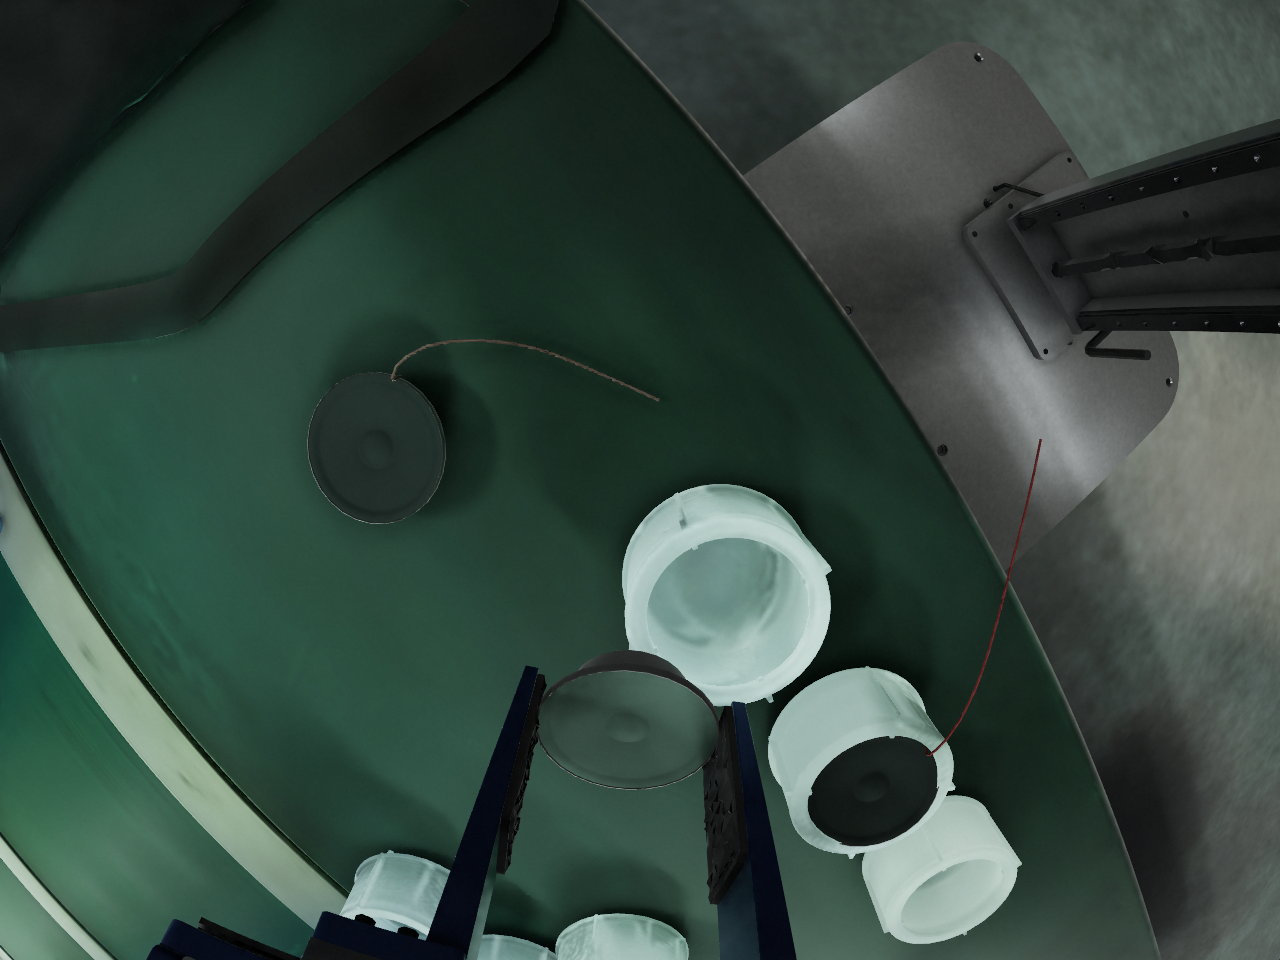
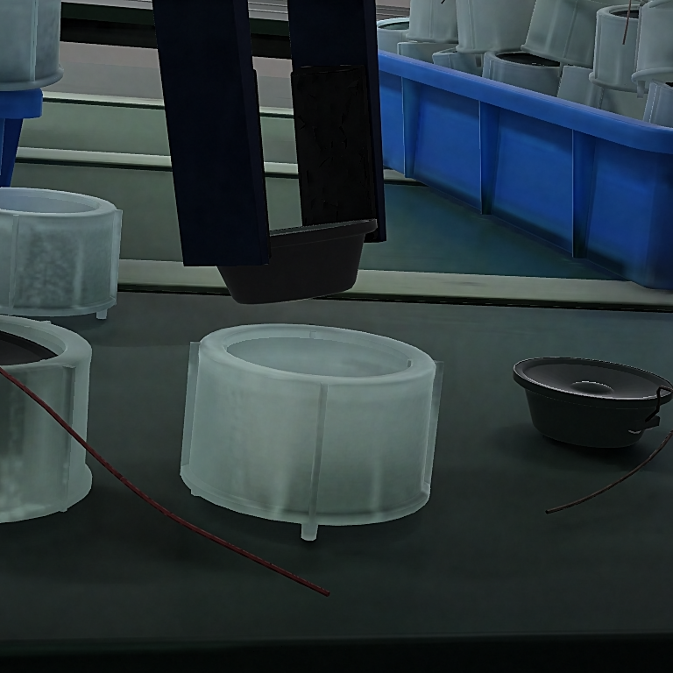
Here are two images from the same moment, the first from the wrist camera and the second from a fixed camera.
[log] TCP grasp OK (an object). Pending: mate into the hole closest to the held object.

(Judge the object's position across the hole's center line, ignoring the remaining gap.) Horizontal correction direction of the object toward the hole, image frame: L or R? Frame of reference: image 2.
R
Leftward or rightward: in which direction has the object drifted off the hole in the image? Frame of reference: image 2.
Leftward
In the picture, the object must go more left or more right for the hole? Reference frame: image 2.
More right
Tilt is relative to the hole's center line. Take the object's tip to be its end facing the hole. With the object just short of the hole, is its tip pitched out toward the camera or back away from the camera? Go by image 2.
Out toward the camera
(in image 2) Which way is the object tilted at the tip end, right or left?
Right
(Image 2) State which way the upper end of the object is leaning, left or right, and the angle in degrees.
Left, 13 degrees
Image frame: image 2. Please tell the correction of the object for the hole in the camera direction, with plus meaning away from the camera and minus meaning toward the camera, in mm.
-35.2 mm
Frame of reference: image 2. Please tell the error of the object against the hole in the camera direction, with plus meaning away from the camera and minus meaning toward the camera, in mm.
+35.2 mm
